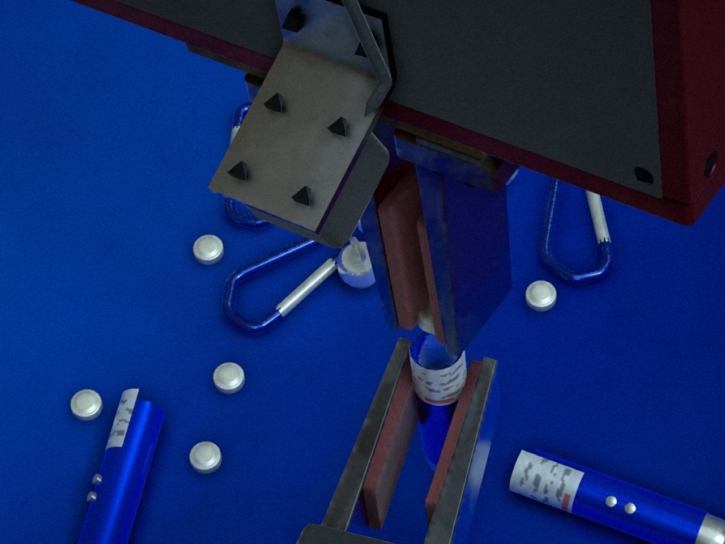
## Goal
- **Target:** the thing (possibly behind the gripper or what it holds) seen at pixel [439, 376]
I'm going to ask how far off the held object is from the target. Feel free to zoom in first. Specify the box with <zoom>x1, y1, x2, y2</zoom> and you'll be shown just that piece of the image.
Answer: <zoom>340, 290, 490, 440</zoom>
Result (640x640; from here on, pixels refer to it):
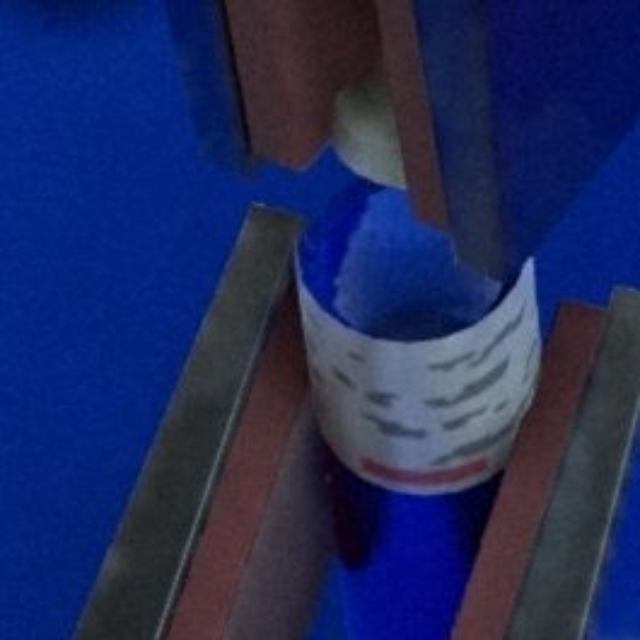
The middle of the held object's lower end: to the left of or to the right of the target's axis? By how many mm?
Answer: Right, 0.4 mm
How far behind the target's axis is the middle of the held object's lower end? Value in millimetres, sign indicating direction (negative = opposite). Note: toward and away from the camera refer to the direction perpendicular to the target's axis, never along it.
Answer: -2.2
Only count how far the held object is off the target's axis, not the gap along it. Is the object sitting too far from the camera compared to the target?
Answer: No
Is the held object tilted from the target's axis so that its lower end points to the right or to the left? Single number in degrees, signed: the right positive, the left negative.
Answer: -6
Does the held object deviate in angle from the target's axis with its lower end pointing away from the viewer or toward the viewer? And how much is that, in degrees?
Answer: Toward, 24 deg
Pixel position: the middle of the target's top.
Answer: [424, 371]
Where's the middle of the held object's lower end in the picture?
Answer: [411, 143]
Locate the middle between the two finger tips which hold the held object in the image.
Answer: [467, 62]
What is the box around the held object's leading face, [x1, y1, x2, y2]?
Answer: [332, 95, 491, 191]
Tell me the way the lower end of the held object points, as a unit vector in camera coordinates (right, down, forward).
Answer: [-0.02, 0.81, 0.58]
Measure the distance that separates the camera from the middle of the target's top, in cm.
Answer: 60.4 cm
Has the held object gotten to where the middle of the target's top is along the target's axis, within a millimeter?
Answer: No
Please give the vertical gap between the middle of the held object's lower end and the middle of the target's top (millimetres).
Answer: 31.8 mm
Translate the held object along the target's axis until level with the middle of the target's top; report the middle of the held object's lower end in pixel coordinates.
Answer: [433, 404]
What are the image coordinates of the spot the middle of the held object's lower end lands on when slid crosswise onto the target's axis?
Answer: [401, 109]
